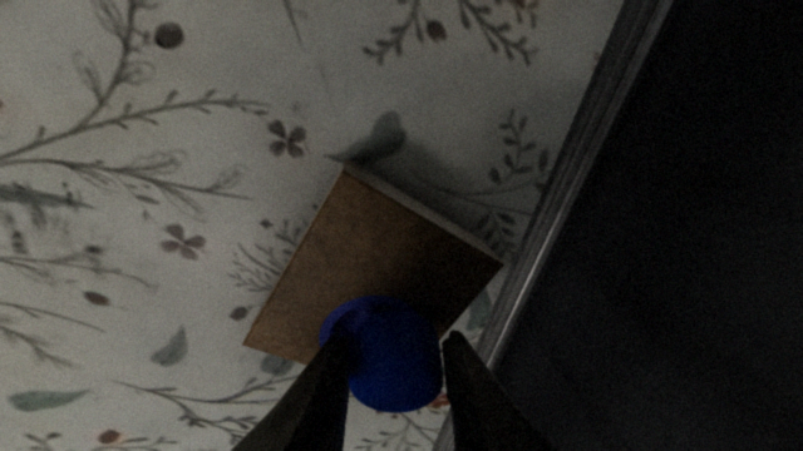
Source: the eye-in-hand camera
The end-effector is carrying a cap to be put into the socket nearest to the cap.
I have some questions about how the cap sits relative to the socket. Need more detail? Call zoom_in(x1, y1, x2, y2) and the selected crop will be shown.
zoom_in(270, 200, 470, 400)
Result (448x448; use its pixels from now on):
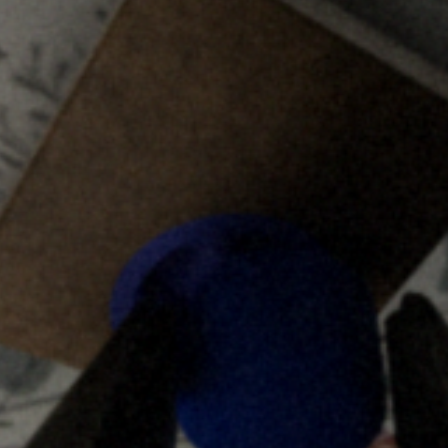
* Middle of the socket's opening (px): (230, 308)
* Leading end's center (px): (282, 315)
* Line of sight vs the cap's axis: 51°
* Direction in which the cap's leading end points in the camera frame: [-0.01, -0.47, 0.88]
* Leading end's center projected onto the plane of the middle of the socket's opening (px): (279, 291)
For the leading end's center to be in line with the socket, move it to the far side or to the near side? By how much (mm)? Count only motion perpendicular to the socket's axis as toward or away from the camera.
Far side, 2.3 mm
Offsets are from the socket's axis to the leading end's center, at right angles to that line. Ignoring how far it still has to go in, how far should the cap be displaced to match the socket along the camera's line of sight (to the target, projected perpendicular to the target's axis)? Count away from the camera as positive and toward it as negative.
+2.3 mm
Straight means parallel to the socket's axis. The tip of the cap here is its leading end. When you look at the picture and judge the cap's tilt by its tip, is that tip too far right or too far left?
The tip is too far right.
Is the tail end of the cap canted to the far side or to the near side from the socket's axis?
Far side
